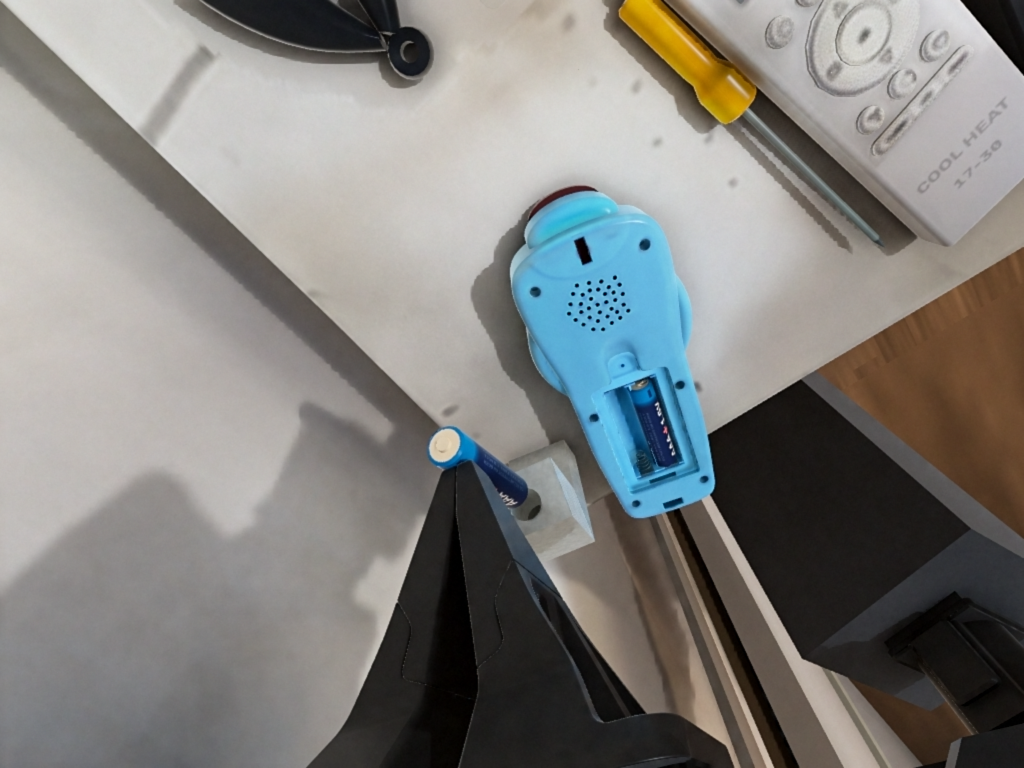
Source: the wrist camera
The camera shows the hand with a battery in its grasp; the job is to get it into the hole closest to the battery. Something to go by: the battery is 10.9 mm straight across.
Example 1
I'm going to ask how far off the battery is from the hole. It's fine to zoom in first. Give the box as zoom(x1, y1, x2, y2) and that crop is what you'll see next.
zoom(470, 440, 580, 550)
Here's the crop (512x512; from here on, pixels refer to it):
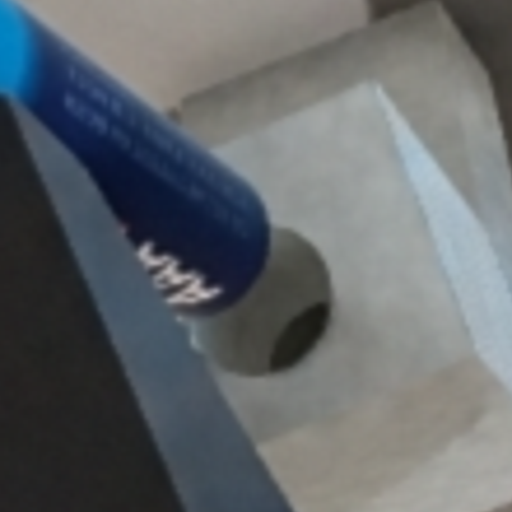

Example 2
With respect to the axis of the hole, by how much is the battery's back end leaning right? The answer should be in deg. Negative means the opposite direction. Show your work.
Leading end at (201, 243)
10 mm back along its center line: (143, 204)
If it were straight, that would be at (154, 201)
The difference has a component of 10.6 px left
At about 14.24 px/mm, that's 10.6 / 14.24 = 0.7 mm
Its back end leans asin(0.7 / 10) = 4° that way, so its leading end points right
Answer: -4
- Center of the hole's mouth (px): (259, 299)
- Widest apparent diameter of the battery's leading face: 157 px
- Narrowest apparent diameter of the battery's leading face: 138 px
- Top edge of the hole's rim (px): (258, 224)
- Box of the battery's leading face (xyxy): [130, 168, 273, 321]
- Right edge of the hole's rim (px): (333, 293)
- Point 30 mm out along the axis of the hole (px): (131, 184)
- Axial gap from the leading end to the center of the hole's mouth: 23.1 mm
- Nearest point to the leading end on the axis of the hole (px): (164, 213)
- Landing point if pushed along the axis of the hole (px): (293, 327)
